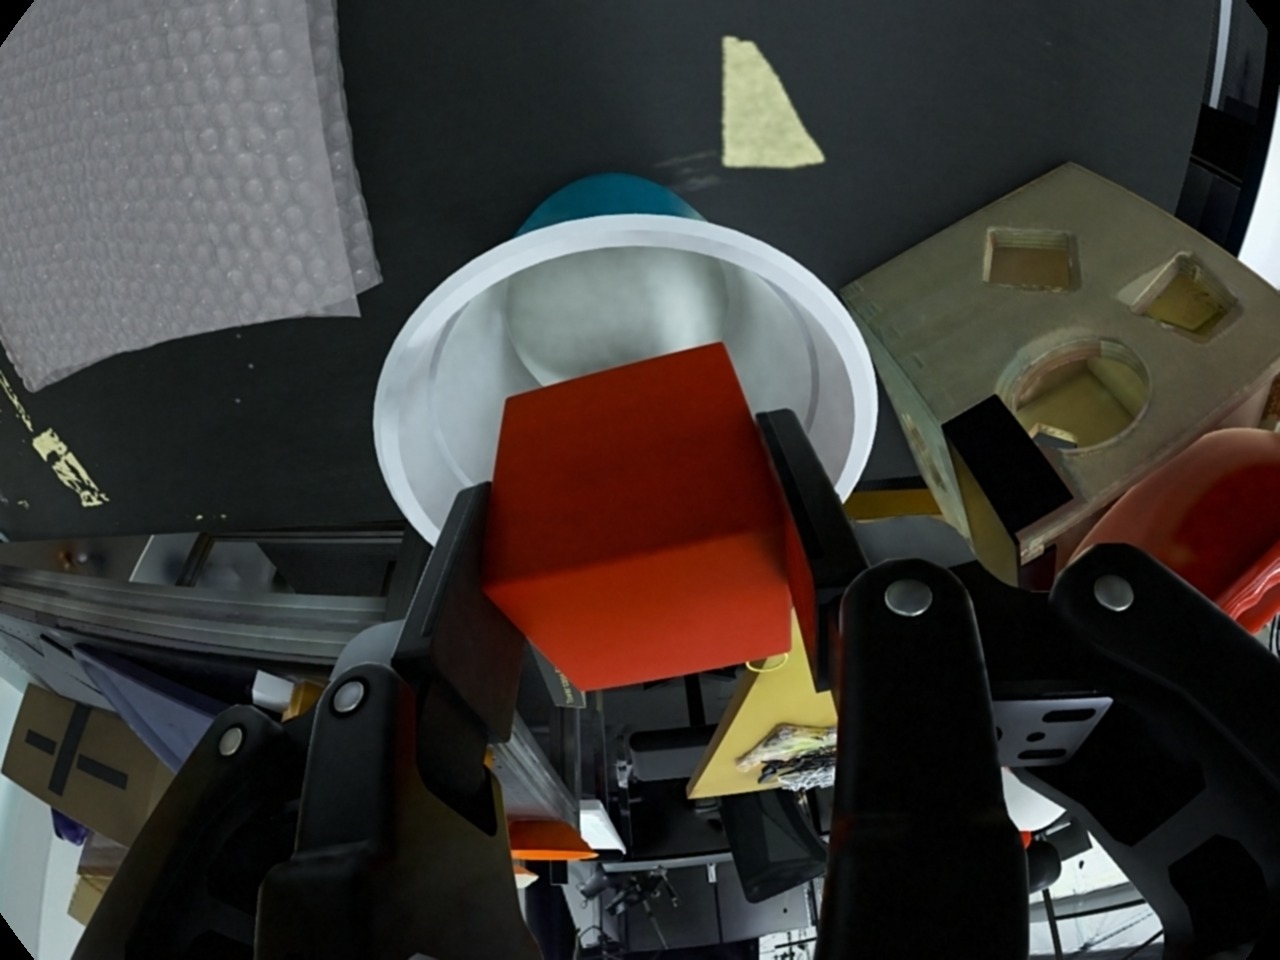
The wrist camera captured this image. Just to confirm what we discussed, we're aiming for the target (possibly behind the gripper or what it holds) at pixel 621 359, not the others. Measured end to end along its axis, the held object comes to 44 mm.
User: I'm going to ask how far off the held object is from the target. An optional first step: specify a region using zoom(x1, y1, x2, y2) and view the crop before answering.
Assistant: zoom(440, 270, 880, 710)
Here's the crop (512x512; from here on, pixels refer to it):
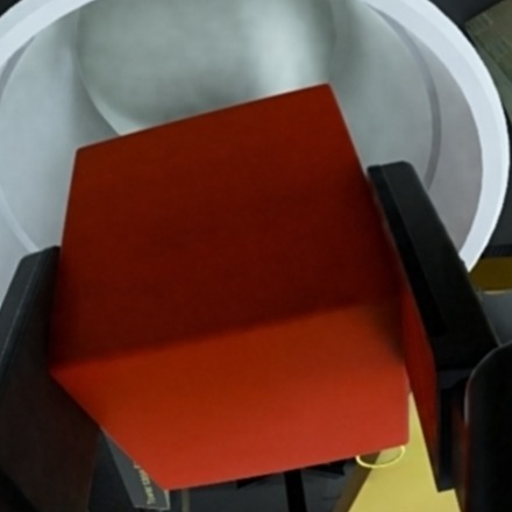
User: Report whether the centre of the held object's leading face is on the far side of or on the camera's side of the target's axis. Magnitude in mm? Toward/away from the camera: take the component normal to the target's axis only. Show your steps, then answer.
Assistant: Leading end at x=231, y=205, target at x=211, y=104
Gap along the axis ≈ 29.0 mm
Pushed straight on, it lands at x=221, y=119
Its miss has a component of 15.8 px away from the camera
Scale that way ≈ 3.81 px/mm
Offset = 15.8 / 3.81 = 4.1 mm
So: 4.1 mm to the far side
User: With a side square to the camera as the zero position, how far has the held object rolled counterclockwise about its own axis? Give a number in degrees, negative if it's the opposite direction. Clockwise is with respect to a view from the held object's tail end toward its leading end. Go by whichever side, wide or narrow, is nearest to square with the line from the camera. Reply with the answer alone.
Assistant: 9
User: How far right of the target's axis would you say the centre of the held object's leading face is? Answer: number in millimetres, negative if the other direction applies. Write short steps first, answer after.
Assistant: Leading end at x=231, y=205, target at x=211, y=104
Gap along the axis ≈ 29.0 mm
Pushed straight on, it lands at x=221, y=119
Its miss has a component of 9.3 px right
Scale that way ≈ 4.57 px/mm
Offset = 9.3 / 4.57 = 2.0 mm
So: 2.0
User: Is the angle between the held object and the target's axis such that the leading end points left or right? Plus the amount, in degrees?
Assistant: 0°
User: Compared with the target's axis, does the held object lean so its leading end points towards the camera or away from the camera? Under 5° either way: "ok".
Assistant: ok
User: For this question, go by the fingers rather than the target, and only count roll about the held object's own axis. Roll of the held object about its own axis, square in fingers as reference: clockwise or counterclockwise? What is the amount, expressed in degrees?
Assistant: 1° clockwise
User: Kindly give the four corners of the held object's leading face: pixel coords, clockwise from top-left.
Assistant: x=74, y=147, x=329, y=79, x=358, y=254, x=158, y=300
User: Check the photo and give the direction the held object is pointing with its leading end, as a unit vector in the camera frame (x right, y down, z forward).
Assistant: [-0.08, -0.72, 0.69]
